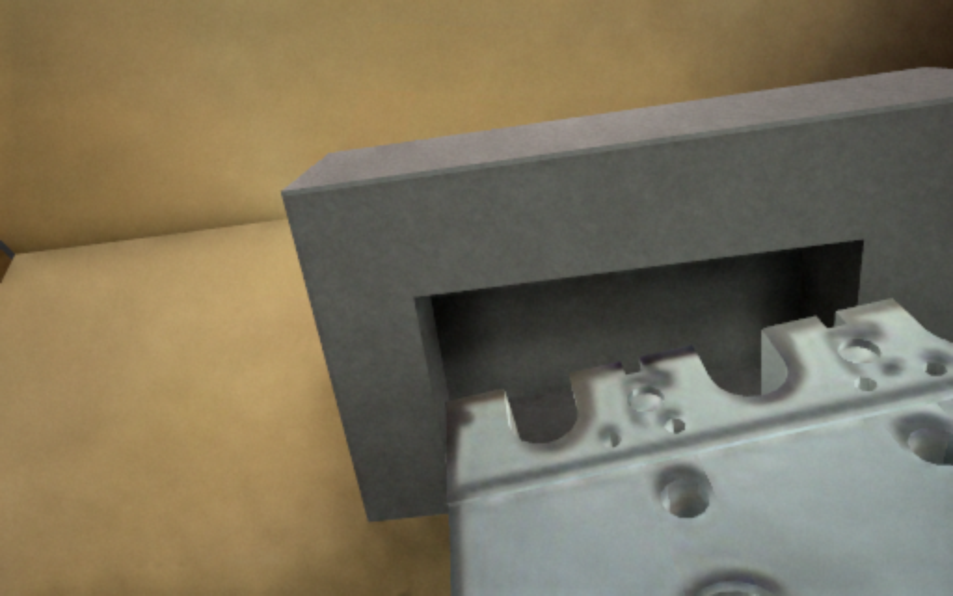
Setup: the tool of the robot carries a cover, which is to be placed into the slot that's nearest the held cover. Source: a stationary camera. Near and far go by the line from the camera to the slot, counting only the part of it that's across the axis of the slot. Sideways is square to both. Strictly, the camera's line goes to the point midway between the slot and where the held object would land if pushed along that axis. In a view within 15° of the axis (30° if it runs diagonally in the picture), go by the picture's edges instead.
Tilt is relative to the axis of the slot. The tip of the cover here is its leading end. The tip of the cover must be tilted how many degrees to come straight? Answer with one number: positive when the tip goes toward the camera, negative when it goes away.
-11.5°
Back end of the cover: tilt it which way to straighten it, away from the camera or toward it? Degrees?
Toward the camera, 11.5°
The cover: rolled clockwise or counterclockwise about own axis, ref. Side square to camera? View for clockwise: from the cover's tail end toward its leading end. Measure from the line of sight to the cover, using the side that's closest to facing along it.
Clockwise
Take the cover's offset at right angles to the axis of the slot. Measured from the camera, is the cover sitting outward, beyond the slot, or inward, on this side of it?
Inward
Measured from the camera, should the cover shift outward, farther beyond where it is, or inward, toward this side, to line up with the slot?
Outward
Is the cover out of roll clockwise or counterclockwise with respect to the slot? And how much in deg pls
7.0° counterclockwise
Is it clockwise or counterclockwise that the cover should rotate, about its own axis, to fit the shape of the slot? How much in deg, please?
7.0° clockwise
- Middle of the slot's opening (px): [638, 359]
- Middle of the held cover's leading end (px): [729, 423]
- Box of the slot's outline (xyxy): [413, 239, 864, 462]
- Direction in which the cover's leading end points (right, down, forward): [-0.05, -0.56, 0.83]
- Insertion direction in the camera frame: [0.00, -0.39, 0.92]
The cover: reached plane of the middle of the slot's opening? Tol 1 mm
No
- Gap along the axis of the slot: 27.5 mm
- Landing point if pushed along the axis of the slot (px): [674, 337]
